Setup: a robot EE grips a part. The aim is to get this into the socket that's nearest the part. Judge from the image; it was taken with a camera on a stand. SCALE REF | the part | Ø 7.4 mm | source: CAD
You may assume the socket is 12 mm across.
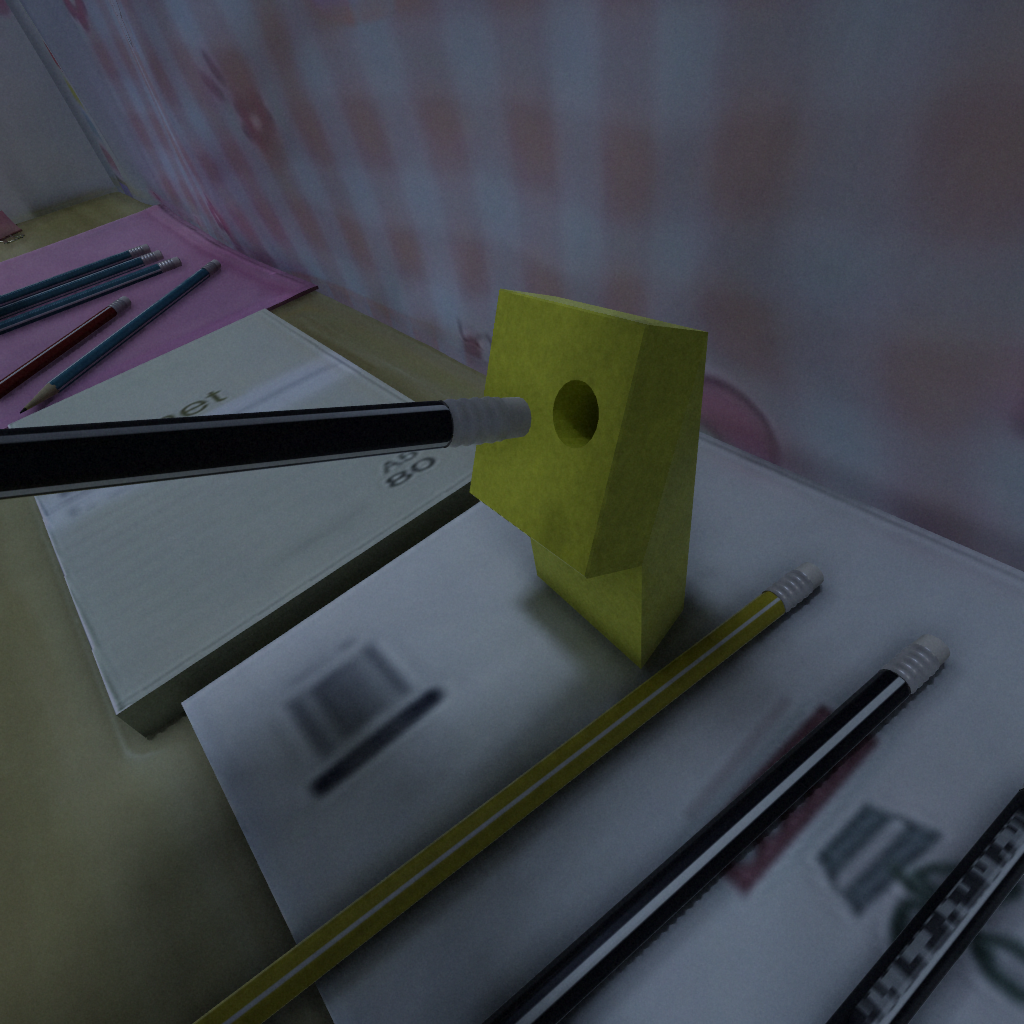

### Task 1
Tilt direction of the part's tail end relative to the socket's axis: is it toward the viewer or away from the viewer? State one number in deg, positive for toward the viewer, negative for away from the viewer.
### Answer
-1
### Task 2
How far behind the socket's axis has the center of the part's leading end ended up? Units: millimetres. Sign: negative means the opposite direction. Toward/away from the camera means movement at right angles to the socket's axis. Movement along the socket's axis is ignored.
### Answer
0
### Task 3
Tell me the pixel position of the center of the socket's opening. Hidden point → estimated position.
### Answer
(574, 414)
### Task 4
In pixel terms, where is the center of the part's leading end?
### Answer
(522, 417)
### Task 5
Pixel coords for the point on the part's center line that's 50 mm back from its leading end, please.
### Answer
(184, 447)
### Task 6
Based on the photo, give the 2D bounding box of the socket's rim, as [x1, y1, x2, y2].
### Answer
[552, 379, 598, 448]
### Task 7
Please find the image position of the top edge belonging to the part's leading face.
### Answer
(521, 396)
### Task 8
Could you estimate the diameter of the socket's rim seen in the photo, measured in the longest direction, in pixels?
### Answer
69 px
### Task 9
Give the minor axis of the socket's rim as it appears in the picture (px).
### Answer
46 px
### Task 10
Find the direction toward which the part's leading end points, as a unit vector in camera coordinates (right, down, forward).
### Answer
[0.81, -0.16, 0.56]
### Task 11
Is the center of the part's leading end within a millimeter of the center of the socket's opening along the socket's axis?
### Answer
no
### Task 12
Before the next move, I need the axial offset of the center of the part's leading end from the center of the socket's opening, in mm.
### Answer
12 mm
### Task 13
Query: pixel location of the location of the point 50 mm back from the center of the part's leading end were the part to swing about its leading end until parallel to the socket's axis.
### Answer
(181, 421)
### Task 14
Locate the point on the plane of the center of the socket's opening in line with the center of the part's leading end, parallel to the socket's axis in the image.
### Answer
(575, 416)
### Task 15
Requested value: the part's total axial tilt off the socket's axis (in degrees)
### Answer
4 degrees
